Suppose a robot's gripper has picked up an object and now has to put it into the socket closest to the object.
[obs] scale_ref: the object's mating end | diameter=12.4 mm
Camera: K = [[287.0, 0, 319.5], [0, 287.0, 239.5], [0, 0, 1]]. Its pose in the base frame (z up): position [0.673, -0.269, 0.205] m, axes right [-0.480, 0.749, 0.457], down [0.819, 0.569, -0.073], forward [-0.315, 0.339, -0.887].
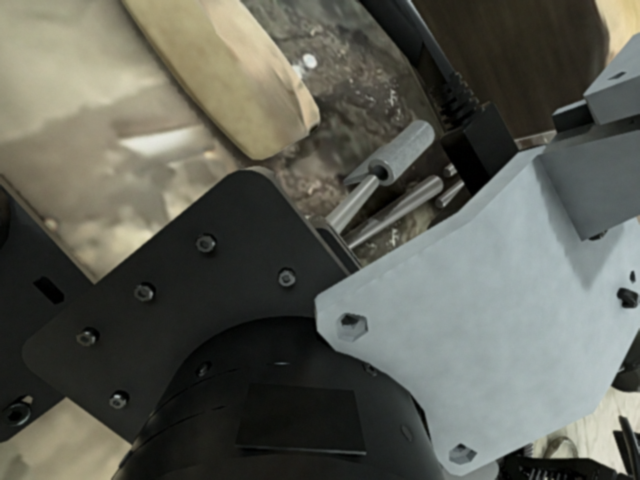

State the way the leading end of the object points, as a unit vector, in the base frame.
[-0.96, 0.23, -0.12]
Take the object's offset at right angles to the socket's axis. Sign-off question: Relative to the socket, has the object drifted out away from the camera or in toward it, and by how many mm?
Out away from the camera, 5.6 mm
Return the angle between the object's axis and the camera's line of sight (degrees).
45
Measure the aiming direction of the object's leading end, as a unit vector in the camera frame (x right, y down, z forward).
[0.58, -0.65, 0.49]
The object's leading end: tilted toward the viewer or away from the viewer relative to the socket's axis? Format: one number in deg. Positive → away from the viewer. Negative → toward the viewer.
7
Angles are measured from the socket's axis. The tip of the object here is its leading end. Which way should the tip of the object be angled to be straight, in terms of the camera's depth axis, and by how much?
Toward the camera, 7°
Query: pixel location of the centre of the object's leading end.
[373, 180]
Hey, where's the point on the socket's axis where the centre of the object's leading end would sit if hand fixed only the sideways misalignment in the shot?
[376, 176]
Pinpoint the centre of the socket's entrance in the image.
[380, 172]
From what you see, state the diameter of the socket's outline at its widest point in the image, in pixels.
18
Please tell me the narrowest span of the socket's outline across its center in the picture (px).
12
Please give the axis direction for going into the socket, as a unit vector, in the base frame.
[-0.97, 0.25, 0.00]
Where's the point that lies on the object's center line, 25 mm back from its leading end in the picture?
[355, 200]
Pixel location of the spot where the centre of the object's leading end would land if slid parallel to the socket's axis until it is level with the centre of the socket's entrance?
[377, 176]
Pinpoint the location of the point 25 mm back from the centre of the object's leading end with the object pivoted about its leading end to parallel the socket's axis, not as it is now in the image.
[352, 200]
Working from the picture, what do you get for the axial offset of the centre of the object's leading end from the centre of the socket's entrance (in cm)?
0.47
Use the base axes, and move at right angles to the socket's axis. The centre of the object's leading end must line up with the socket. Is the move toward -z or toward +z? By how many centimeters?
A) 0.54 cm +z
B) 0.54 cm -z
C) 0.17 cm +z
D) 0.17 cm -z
A
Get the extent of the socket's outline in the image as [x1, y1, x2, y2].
[373, 164, 388, 180]
